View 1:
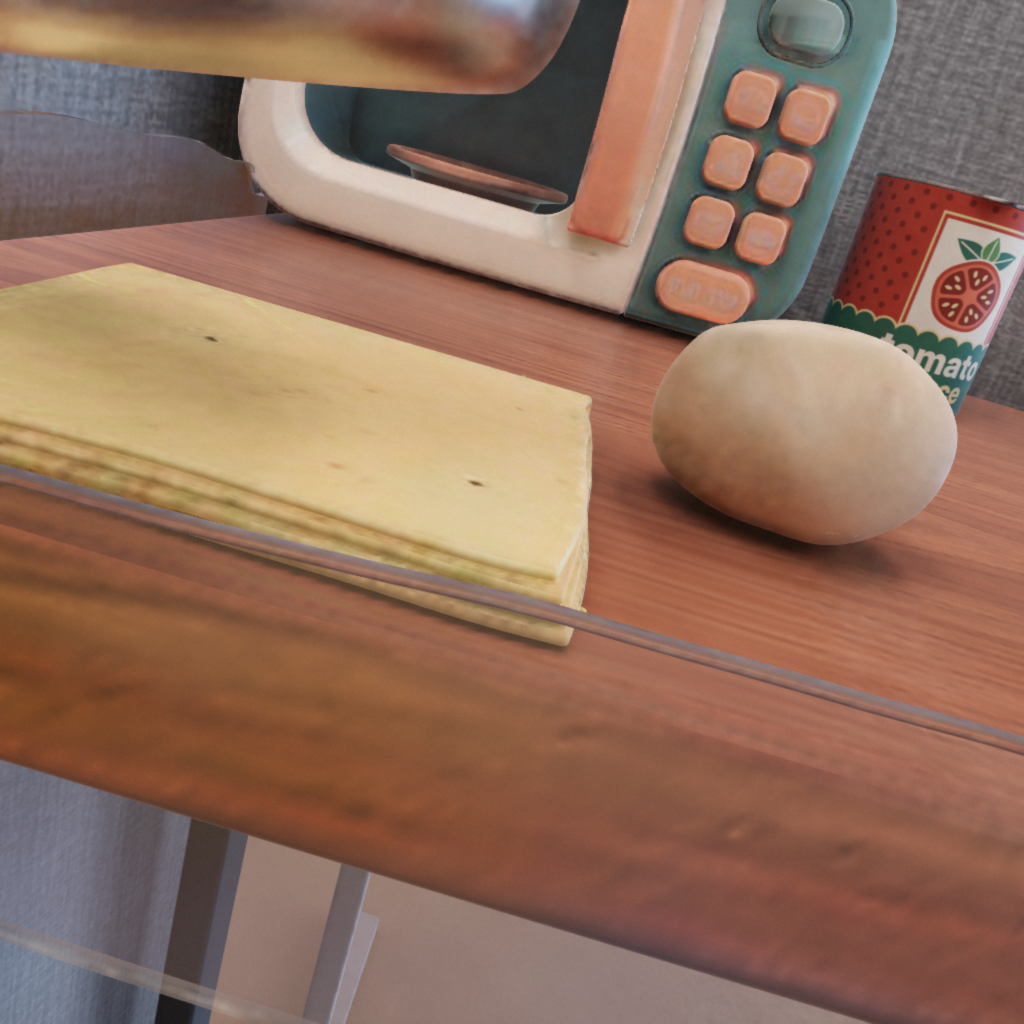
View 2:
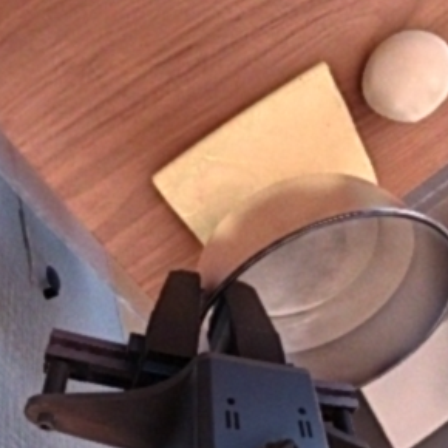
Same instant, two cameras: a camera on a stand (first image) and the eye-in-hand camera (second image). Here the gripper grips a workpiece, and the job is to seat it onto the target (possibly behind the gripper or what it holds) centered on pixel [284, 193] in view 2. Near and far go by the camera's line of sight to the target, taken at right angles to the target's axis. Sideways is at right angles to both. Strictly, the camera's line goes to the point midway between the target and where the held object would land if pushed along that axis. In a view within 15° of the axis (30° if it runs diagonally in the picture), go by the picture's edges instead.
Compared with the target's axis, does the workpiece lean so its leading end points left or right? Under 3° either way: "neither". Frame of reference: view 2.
right
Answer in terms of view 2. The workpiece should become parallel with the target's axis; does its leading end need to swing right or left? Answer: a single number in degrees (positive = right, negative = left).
-10
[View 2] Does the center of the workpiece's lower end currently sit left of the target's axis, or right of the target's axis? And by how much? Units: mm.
left, 16 mm
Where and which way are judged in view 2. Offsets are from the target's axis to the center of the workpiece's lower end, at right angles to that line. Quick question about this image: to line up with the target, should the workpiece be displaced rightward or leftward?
It should be displaced rightward.
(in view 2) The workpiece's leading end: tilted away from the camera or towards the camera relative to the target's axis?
towards
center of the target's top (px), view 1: [288, 372]
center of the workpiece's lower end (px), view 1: [235, 73]
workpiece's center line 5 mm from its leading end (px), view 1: [234, 37]
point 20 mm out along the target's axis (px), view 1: [310, 255]
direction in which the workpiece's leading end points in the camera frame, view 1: [-0.09, 0.90, 0.42]
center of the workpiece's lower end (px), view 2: [297, 253]
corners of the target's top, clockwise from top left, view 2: [150, 182], [328, 62], [387, 204], [246, 304]
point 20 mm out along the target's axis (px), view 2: [301, 209]
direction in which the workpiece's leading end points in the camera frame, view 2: [-0.21, -0.64, 0.74]
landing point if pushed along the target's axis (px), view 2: [262, 212]
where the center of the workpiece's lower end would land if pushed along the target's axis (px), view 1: [194, 347]
